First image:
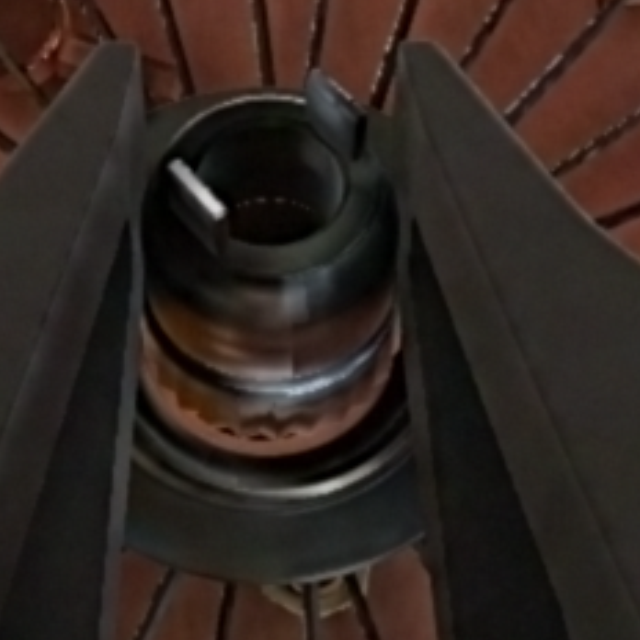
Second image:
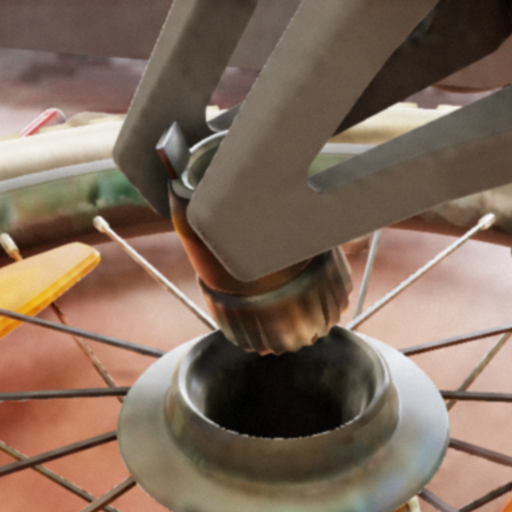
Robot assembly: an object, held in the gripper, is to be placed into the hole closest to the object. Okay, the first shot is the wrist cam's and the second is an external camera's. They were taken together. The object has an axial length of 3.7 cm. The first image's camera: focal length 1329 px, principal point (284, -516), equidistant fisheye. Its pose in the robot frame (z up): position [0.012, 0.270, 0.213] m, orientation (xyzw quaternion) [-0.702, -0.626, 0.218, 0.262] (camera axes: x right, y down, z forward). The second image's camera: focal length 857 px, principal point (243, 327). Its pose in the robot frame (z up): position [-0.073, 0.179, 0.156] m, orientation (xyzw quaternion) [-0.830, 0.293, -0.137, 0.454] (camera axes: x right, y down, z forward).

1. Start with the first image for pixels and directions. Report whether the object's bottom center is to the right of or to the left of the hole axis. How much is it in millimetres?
right, 0.3 mm
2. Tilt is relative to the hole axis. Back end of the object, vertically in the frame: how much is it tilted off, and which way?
21.5°, up
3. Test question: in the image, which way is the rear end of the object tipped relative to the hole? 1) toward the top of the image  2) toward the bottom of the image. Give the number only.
1
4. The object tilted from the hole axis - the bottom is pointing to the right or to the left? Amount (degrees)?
right, 1.2°
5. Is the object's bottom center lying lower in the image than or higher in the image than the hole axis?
lower
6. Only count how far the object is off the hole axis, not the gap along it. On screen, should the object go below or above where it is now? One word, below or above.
above
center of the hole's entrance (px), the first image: (266, 328)
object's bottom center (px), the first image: (271, 340)
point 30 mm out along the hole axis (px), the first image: (270, 308)
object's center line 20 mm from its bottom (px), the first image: (269, 245)
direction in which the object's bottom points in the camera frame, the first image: [0.00, 0.88, 0.48]
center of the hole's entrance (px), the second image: (280, 371)
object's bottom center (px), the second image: (288, 307)
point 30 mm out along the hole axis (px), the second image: (278, 216)
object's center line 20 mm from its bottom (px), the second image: (248, 219)
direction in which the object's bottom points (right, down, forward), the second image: [0.34, 0.65, 0.68]
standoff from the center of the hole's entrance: 12.5 mm
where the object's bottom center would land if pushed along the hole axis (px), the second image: (289, 367)
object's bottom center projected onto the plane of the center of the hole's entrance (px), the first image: (269, 345)
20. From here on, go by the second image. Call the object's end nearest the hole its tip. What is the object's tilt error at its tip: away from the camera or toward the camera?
The tip is off by 13.0° away from the camera.
